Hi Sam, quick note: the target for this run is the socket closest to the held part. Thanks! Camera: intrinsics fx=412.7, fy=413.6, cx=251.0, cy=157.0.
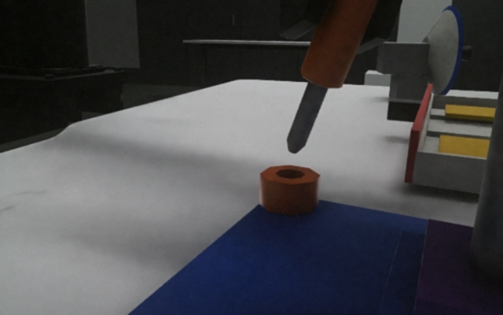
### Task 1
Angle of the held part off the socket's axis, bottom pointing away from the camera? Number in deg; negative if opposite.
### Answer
10
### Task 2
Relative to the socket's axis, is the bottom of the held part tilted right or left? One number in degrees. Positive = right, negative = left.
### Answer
-17
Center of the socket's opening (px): (290, 173)
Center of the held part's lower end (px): (292, 151)
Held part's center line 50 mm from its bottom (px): (346, 12)
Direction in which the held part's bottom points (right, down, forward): [-0.29, 0.84, 0.45]
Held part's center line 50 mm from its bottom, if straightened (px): (298, 4)
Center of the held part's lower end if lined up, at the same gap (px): (291, 153)
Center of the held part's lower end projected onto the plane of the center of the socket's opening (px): (291, 171)
